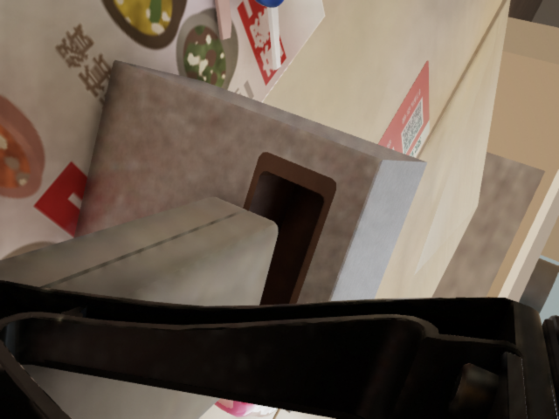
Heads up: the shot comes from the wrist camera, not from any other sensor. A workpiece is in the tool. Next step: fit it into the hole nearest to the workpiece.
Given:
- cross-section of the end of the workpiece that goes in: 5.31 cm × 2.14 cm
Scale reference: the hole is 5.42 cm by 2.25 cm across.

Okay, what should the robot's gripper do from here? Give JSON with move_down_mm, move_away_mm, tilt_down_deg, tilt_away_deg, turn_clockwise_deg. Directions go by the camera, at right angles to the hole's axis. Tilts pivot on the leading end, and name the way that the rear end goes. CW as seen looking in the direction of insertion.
{"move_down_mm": -3.3, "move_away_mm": -5.9, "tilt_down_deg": -8, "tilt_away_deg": 0, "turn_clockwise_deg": 1}
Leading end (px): (230,289)
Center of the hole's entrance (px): (265,265)
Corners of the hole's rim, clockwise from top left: (261,168), (326,196), (268,361), (212,326)
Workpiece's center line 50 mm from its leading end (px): (102,370)
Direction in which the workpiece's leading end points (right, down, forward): [0.44, -0.20, 0.88]
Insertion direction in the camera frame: [0.49, -0.06, 0.87]
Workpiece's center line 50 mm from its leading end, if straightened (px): (91,337)
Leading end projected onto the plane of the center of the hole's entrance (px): (253,281)
